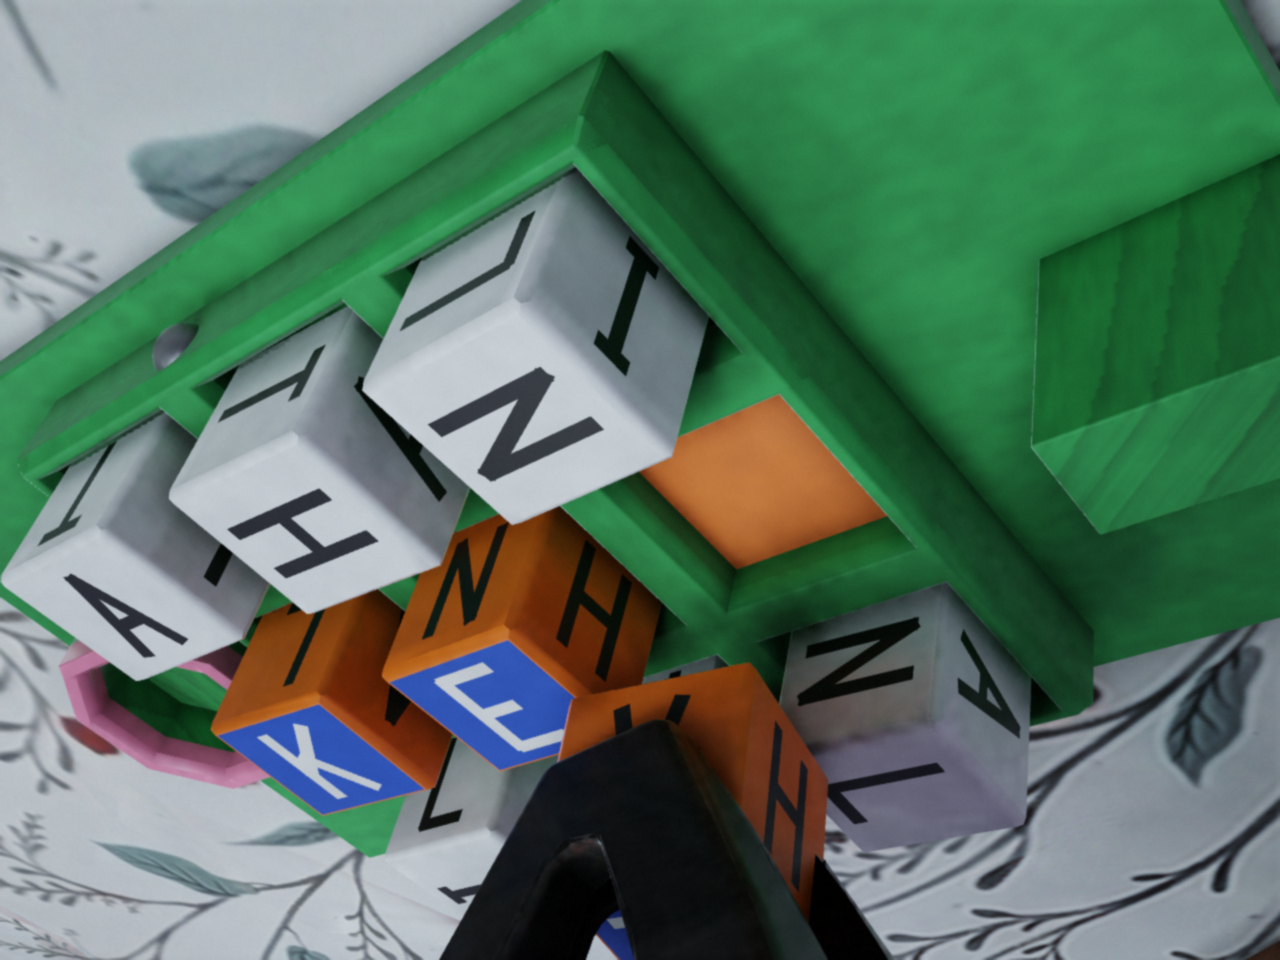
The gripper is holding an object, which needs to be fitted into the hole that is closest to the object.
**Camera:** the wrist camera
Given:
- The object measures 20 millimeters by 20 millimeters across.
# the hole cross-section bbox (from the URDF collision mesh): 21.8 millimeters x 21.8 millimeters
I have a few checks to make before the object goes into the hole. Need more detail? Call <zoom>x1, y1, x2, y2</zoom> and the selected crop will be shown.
<zoom>360, 250, 1030, 920</zoom>
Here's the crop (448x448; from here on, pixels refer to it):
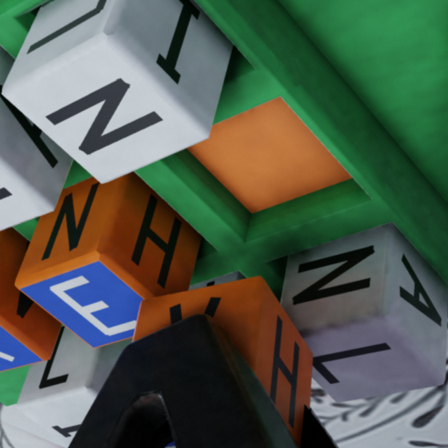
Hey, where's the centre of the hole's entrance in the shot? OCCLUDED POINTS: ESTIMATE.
[261, 176]
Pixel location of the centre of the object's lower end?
[227, 324]
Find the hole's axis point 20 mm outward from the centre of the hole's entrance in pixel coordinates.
[238, 283]
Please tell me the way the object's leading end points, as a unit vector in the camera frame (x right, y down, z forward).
[0.14, -0.69, 0.71]
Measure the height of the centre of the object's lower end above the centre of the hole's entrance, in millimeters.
17.7
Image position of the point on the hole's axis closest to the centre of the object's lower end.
[241, 270]
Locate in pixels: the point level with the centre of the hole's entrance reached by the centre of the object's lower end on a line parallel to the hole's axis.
[247, 232]
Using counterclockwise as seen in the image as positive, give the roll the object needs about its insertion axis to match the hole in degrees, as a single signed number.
12
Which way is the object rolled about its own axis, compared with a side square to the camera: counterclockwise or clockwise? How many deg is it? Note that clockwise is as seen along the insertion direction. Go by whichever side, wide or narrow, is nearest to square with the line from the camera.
30° counterclockwise
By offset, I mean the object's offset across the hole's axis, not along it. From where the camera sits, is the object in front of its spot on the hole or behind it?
behind
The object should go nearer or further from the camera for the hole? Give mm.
Nearer, 14.1 mm.
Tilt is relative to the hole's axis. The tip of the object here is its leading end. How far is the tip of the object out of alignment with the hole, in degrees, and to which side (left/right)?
3 degrees, left
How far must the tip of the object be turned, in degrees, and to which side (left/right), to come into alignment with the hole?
3 degrees, right
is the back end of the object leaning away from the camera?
no
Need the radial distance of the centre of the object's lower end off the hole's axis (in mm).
14.1
